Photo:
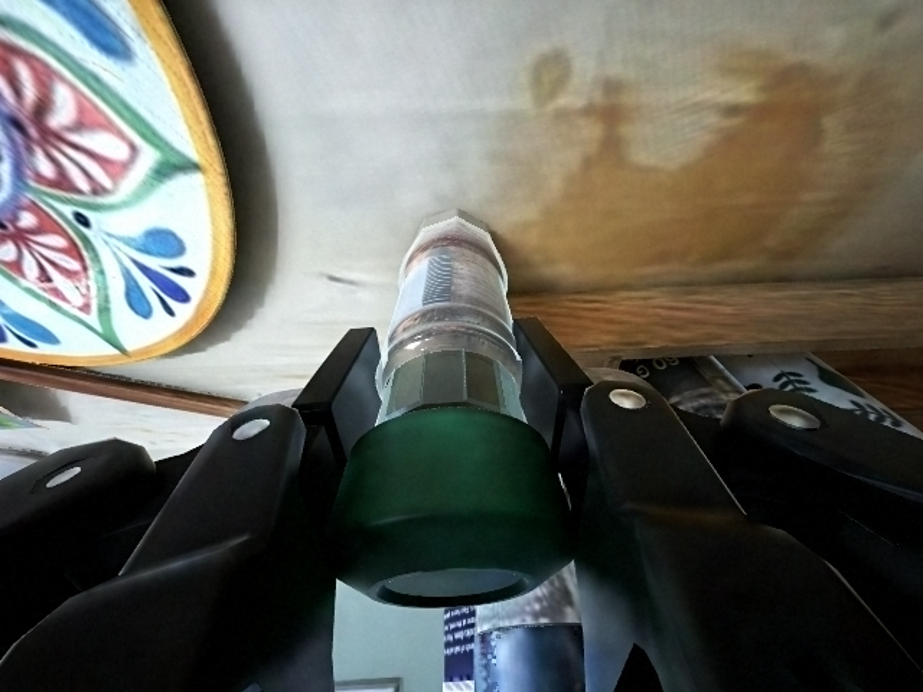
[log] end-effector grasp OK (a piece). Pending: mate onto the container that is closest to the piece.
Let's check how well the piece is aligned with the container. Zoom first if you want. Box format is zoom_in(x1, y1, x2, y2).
zoom_in(280, 282, 690, 692)
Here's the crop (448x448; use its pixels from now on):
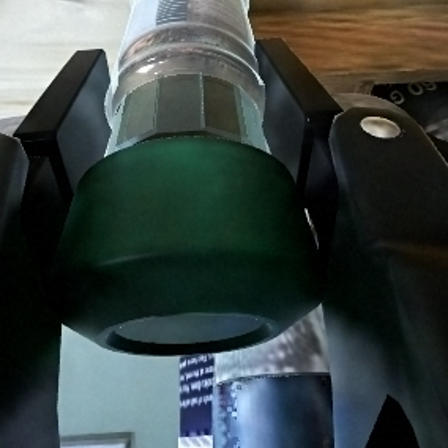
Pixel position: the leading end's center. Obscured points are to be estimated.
[187, 202]
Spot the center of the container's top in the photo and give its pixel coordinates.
[187, 178]
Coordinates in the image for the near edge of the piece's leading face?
[187, 134]
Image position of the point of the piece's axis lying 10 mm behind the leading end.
[188, 262]
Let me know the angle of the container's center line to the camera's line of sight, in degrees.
58.8
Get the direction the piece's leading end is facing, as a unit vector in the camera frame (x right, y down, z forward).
[-0.05, -0.64, 0.76]
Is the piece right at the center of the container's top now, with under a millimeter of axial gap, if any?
No
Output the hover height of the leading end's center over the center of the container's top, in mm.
7
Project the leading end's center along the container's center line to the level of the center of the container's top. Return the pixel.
[187, 168]
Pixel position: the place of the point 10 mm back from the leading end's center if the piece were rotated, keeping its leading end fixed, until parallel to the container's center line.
[186, 262]
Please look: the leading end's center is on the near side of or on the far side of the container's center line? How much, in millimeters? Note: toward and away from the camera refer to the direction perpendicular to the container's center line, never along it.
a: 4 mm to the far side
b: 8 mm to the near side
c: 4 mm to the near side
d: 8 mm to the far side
c
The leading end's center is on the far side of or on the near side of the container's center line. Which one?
Near side
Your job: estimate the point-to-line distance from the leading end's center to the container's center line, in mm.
4
